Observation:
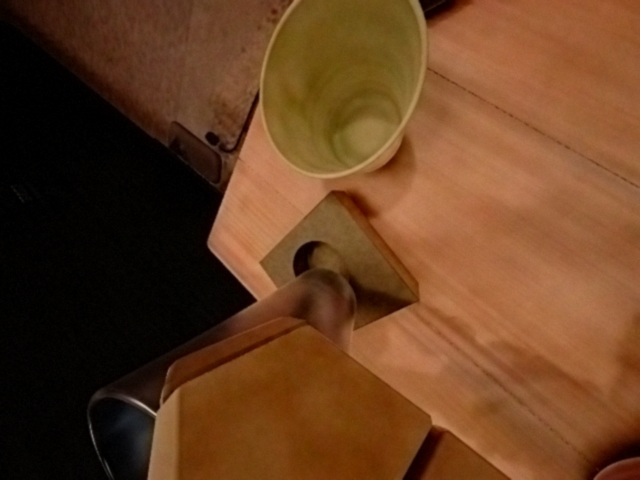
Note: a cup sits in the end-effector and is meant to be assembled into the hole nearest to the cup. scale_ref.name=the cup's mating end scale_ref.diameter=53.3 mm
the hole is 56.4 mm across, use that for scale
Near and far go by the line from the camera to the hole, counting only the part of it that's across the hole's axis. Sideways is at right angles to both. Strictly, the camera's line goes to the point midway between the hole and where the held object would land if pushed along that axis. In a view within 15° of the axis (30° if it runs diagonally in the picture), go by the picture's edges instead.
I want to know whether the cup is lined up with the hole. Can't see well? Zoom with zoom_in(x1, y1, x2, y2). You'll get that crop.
zoom_in(250, 180, 430, 360)
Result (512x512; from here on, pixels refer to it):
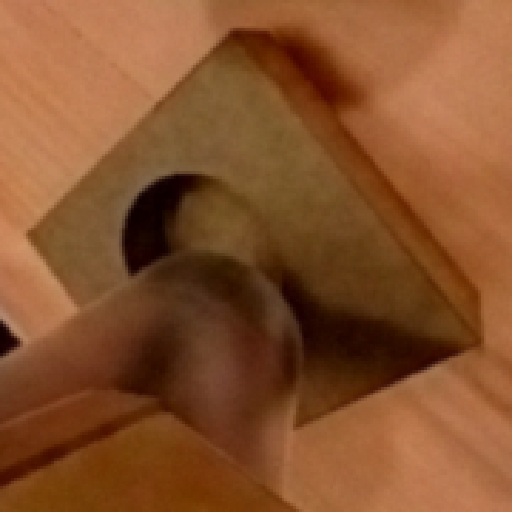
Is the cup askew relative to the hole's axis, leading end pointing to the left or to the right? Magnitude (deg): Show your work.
Leading end at [212, 332]
20 mm back along its center line: [184, 376]
If it were straight, that would be at [178, 374]
The difference has a component of 5.7 px to the right
At about 4.45 px/mm, that's 5.7 / 4.45 = 1.3 mm
Its rear end leans asin(1.3 / 20) = 4° that way, so its leading end points to the left
Answer: 4° left
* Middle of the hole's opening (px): [197, 259]
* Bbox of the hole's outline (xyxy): [122, 173, 281, 340]
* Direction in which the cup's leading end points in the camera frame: [0.35, -0.23, 0.91]
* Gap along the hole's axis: 27.1 mm
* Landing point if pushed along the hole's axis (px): [248, 289]
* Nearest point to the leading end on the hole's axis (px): [154, 295]
